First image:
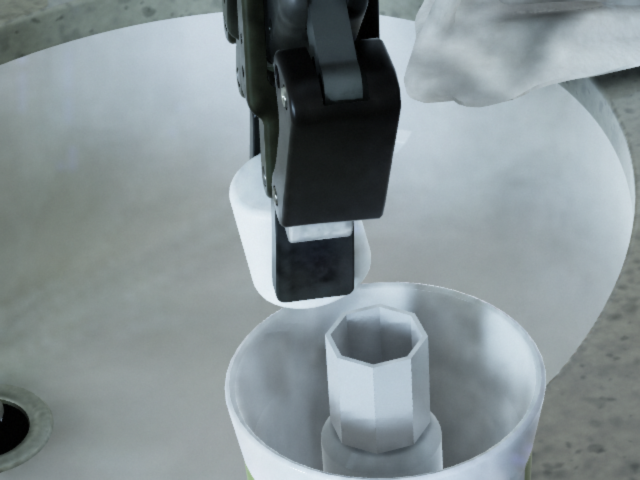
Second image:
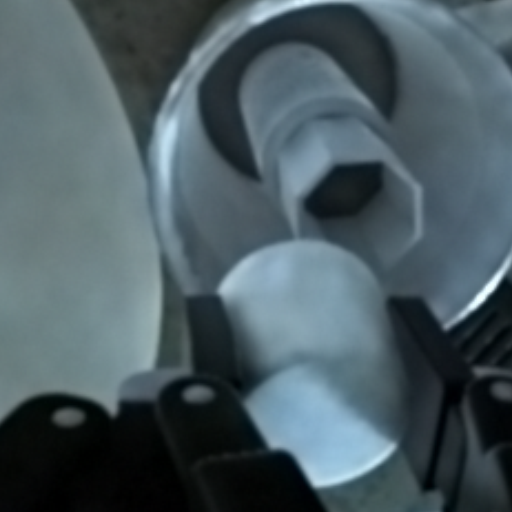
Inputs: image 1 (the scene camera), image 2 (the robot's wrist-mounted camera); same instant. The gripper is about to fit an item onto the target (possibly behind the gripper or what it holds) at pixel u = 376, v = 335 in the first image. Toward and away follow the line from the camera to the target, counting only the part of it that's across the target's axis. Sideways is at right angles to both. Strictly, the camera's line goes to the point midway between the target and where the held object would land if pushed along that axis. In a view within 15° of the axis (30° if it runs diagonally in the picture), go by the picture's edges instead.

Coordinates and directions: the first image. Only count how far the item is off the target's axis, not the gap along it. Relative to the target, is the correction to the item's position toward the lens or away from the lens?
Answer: Toward the lens

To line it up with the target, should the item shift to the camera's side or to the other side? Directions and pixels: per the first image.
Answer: the camera's side

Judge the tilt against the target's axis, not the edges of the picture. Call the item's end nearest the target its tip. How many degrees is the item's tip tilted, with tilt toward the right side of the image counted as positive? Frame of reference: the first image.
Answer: 9°

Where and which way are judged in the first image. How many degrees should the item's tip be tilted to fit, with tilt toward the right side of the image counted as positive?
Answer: -9°

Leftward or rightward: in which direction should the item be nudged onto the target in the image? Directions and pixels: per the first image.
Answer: Rightward

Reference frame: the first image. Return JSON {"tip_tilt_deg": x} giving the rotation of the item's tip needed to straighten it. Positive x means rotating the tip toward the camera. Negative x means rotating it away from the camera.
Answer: {"tip_tilt_deg": 2}

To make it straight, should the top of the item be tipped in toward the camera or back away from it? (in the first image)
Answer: It should be tipped 2 degrees back away from the camera.

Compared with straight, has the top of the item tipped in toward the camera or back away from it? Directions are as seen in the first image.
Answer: It has tipped 2 degrees in toward the camera.
